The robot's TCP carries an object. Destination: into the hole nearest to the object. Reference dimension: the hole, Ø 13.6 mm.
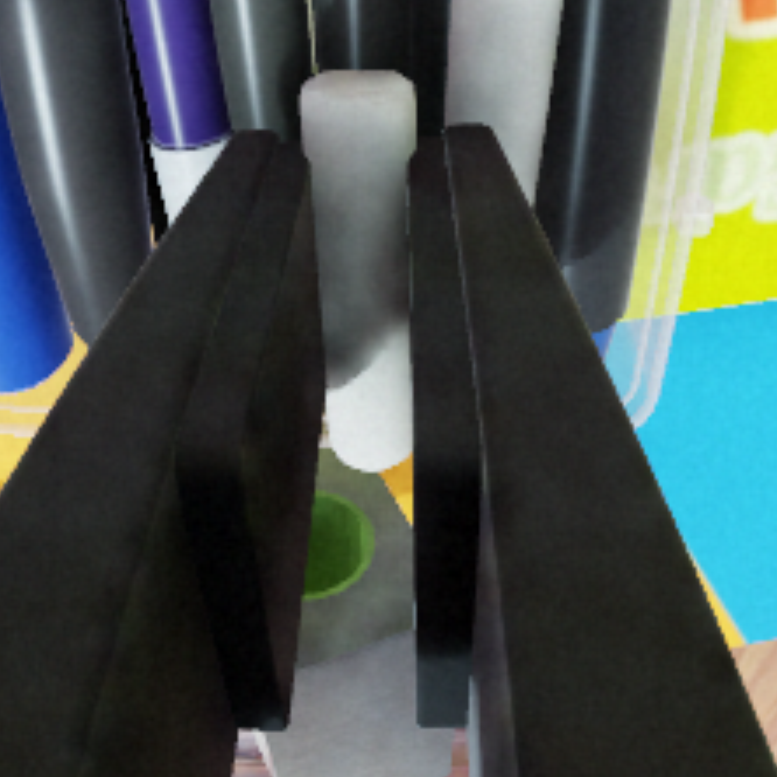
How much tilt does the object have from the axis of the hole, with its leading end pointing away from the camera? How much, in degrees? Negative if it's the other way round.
-7
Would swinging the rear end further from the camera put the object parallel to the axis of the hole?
No
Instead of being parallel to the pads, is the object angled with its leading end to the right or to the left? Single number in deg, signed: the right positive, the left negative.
0
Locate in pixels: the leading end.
x=374, y=447
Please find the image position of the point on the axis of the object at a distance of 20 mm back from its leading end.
x=365, y=265
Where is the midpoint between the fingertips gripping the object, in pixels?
x=366, y=256
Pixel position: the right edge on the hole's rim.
x=367, y=537
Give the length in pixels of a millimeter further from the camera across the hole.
7.2
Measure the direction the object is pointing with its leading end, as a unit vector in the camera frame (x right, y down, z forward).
[0.03, 0.90, 0.44]
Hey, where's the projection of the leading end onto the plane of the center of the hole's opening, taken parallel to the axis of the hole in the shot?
x=378, y=540
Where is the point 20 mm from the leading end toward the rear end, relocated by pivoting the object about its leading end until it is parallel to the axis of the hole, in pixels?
x=367, y=282
